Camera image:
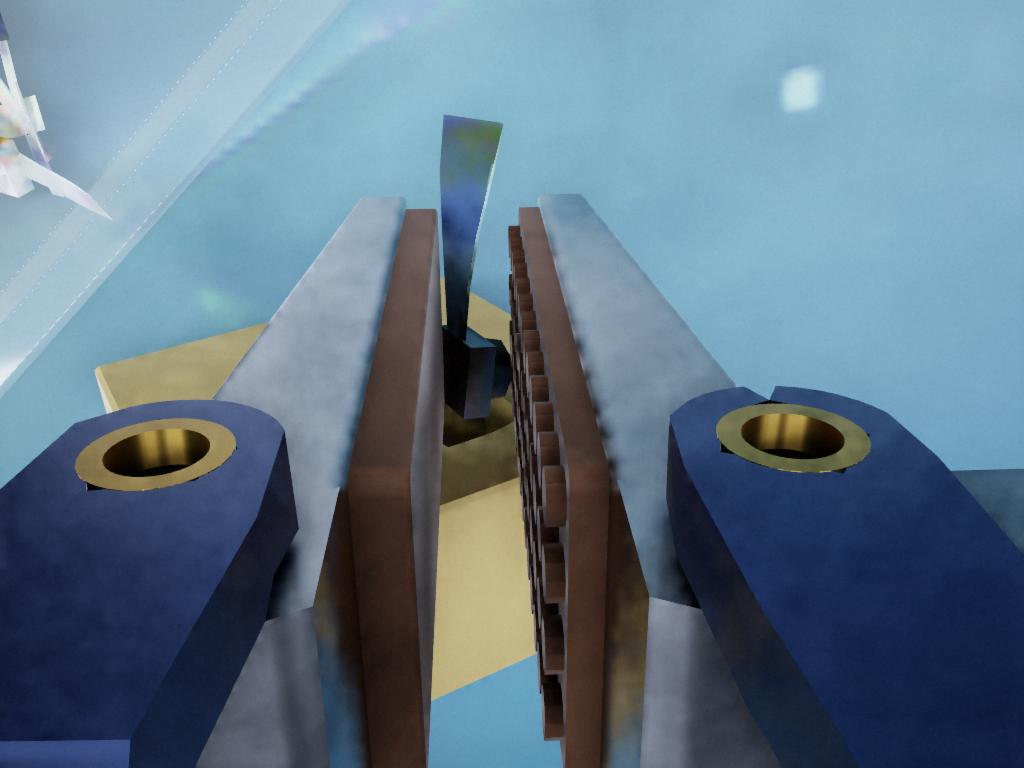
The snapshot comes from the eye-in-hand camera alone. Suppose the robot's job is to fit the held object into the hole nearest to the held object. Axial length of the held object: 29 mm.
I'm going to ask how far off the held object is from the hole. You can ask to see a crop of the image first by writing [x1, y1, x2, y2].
[210, 30, 750, 570]
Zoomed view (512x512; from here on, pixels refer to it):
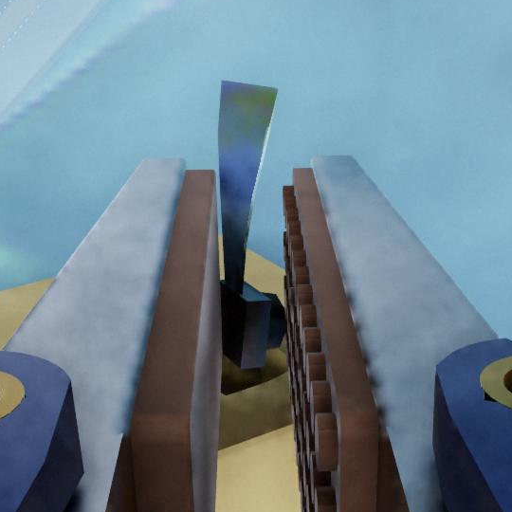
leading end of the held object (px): (248, 355)
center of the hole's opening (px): (234, 363)
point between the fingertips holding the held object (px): (251, 267)
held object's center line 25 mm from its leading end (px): (267, 122)
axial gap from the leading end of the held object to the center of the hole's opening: 4 mm
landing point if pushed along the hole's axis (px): (252, 391)
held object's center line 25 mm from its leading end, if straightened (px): (220, 125)

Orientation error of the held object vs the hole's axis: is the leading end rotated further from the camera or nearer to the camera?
nearer

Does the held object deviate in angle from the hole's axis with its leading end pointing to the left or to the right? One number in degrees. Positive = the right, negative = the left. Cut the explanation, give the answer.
-10.6

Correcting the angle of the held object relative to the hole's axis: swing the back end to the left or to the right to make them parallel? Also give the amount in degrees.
left, 10.6 deg

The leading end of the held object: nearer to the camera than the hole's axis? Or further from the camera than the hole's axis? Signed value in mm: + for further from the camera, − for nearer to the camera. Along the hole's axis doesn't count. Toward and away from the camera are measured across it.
-7

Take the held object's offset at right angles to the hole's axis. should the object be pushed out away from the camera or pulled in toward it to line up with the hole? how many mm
pushed out away from the camera, 7 mm
